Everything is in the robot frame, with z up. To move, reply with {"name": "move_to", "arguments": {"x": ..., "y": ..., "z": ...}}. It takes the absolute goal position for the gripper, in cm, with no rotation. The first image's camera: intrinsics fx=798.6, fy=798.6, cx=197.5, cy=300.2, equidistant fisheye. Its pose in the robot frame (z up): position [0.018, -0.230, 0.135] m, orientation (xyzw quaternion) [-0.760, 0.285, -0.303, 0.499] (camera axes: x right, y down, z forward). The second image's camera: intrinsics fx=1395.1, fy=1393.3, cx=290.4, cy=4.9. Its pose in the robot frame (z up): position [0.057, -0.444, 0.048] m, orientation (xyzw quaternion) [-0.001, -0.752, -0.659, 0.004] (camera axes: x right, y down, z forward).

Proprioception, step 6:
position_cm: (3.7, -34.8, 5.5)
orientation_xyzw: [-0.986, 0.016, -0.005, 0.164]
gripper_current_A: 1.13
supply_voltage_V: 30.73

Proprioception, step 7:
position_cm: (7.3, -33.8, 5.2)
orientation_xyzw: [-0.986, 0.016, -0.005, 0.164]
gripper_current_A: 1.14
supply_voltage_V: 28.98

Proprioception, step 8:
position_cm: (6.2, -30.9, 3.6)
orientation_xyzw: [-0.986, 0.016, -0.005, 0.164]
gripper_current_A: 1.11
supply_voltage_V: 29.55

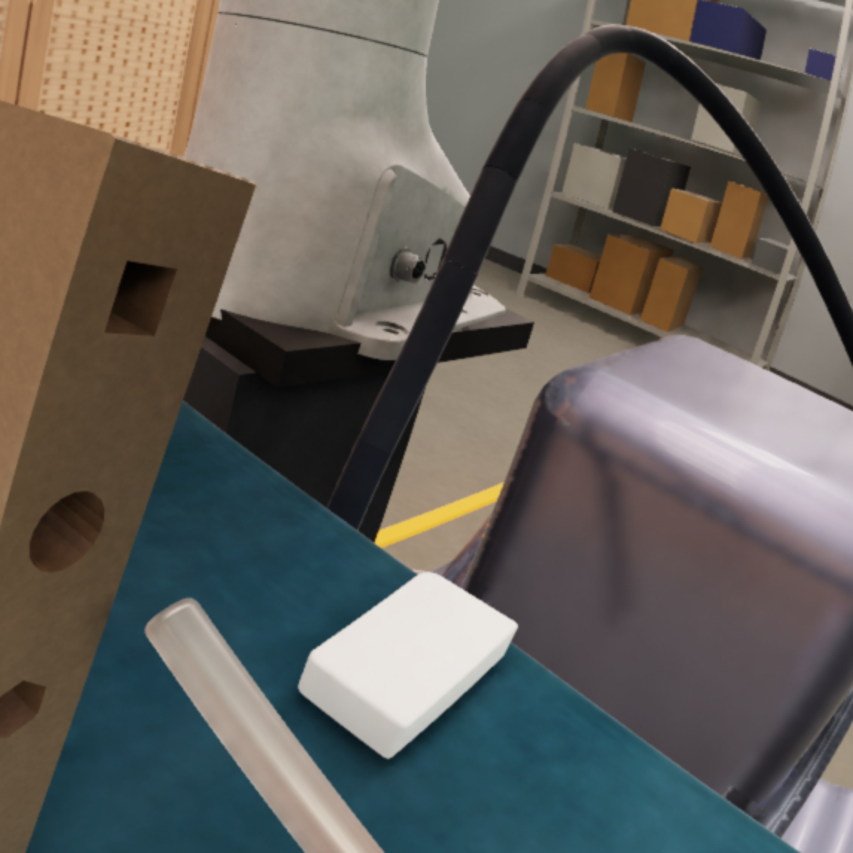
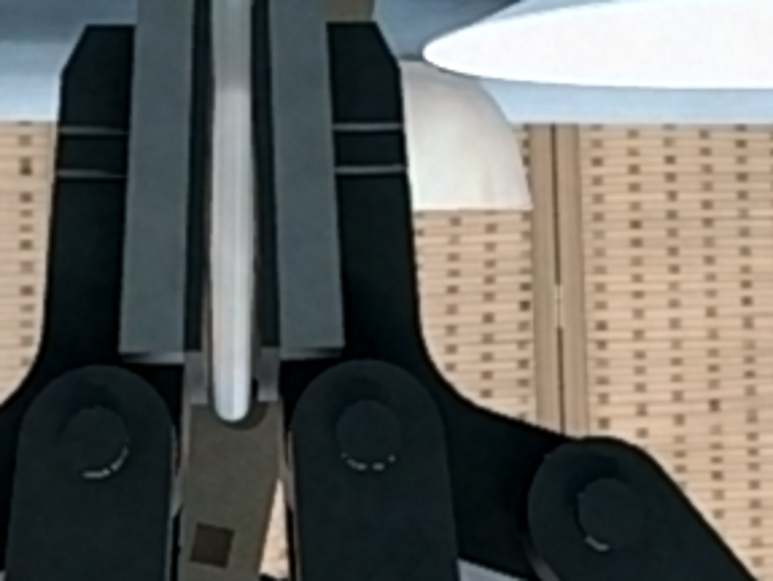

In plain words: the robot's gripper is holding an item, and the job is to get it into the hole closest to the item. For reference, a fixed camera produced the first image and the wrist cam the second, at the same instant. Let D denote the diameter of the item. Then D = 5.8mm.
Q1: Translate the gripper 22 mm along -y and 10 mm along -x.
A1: {"name": "move_to", "arguments": {"x": 5.2, "y": -33.1, "z": 3.6}}
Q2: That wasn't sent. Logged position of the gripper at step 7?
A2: (7.3, -33.8, 5.2)
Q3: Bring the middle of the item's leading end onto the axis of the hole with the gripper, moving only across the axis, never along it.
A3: {"name": "move_to", "arguments": {"x": 6.0, "y": -30.9, "z": 3.8}}
